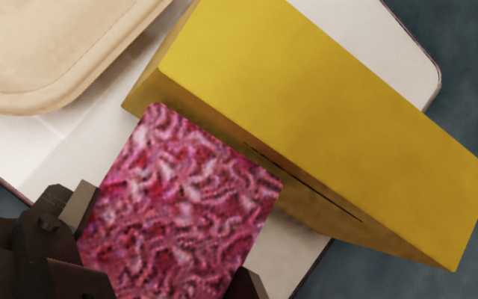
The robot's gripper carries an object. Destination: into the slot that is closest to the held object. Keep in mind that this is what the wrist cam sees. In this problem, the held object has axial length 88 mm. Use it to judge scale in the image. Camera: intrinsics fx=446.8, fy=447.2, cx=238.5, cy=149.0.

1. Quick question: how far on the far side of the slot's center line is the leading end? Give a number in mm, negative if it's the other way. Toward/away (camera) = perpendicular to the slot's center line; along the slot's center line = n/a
-9.8
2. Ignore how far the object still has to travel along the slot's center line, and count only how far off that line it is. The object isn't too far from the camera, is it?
No, it isn't.
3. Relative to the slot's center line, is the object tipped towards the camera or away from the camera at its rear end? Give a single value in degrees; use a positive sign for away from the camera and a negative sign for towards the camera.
3
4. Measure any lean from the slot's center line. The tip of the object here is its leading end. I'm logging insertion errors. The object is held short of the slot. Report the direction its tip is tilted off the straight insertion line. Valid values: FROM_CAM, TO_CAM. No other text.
TO_CAM
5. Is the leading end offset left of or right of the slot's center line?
Left
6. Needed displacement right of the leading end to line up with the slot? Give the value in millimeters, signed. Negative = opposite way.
33.4
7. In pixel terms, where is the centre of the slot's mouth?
[305, 184]
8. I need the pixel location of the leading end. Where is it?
[222, 142]
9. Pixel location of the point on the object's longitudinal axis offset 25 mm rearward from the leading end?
[186, 204]
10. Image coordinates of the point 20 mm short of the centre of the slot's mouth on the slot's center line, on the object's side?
[279, 232]
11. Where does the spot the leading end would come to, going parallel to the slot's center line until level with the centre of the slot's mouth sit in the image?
[227, 134]
